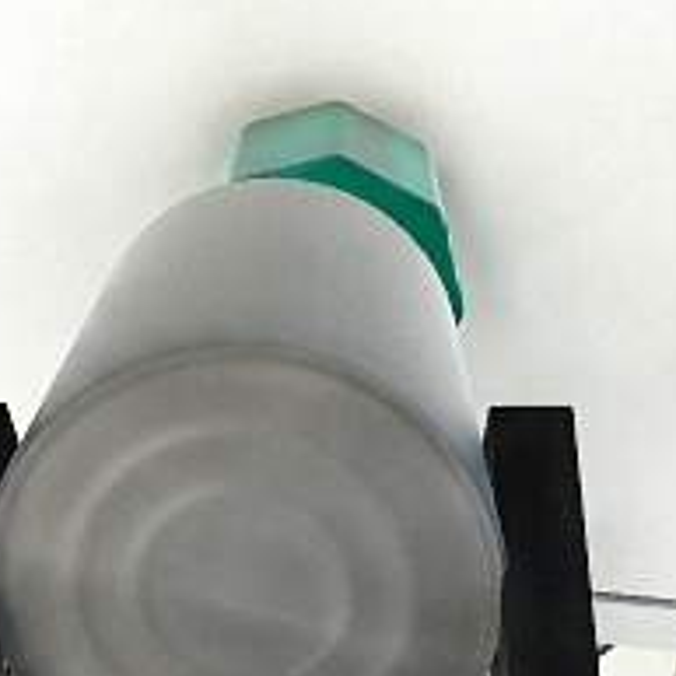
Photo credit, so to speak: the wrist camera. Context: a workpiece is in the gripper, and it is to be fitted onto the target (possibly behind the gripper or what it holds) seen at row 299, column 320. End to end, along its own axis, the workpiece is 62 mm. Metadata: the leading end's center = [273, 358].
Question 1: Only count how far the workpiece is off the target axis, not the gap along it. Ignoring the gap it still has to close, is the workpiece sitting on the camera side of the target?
Yes

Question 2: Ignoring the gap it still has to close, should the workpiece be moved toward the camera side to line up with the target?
No

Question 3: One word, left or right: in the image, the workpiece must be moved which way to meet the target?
right

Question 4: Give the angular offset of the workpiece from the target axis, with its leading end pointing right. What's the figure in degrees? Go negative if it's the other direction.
0

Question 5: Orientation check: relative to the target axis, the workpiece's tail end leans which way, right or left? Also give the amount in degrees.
0 degrees

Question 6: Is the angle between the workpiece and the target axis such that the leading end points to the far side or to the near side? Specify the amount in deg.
2 degrees to the far side

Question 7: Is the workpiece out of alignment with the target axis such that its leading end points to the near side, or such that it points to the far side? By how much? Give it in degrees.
2 degrees to the far side
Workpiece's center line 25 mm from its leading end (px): [263, 434]
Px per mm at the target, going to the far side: 6.7
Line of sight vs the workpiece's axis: 19 degrees
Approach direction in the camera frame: [0.07, -0.42, 0.91]
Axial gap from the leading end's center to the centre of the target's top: 39.8 mm
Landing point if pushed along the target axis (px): [284, 260]
